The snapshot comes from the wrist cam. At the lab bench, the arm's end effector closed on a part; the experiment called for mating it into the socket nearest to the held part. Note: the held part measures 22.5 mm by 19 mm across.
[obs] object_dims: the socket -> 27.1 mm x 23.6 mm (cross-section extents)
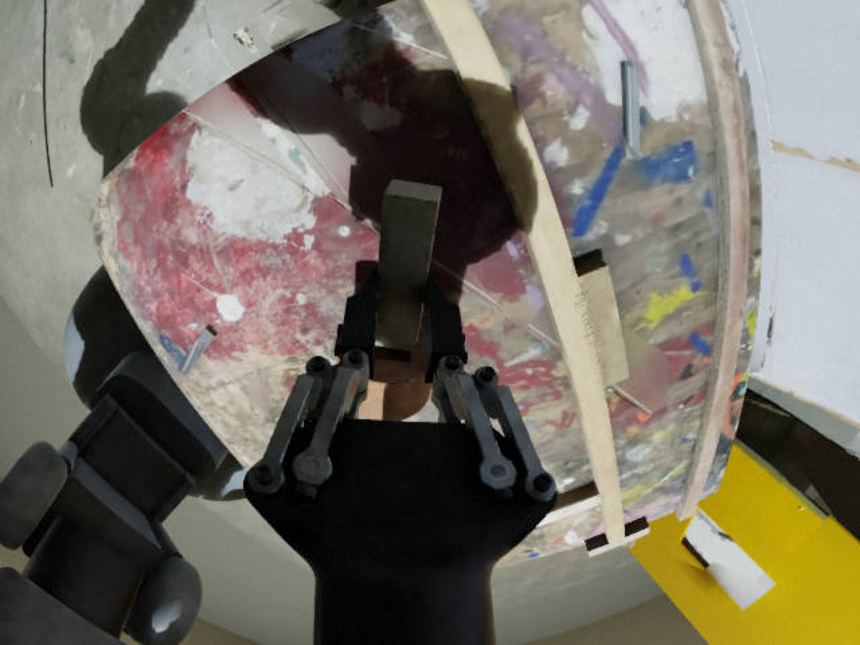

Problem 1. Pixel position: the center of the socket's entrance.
(387, 344)
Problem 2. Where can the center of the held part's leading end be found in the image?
(397, 337)
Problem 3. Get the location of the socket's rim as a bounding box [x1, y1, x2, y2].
[360, 327, 412, 361]
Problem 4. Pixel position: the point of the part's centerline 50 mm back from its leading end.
(405, 257)
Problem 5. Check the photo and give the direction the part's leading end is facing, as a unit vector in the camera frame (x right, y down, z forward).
[-0.13, 0.76, 0.64]
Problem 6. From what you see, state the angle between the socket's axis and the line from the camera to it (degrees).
45.9 degrees
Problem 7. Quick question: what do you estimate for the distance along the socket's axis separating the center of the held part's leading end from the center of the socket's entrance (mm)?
6.4 mm
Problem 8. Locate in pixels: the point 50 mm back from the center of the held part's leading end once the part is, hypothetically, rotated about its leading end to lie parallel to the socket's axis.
(404, 258)
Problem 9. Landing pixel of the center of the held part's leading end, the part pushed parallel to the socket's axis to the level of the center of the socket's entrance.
(396, 345)
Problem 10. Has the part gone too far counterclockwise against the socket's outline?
No
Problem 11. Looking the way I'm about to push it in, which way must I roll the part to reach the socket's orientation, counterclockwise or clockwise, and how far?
Counterclockwise, 6.1°.
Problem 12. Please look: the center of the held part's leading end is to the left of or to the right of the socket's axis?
Right
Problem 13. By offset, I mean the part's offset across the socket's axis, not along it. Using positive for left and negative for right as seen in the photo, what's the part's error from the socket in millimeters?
-5.2 mm
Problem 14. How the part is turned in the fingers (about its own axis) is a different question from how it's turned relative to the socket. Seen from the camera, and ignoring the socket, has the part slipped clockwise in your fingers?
Yes
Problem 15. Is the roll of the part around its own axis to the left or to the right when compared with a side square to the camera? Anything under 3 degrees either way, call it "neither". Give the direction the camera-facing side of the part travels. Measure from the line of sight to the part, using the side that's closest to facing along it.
Left
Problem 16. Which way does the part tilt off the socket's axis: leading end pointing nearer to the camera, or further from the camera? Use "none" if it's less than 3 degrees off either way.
none
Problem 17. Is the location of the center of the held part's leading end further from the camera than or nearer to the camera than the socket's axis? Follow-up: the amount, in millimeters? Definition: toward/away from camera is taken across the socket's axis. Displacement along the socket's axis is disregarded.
Nearer, 0.6 mm
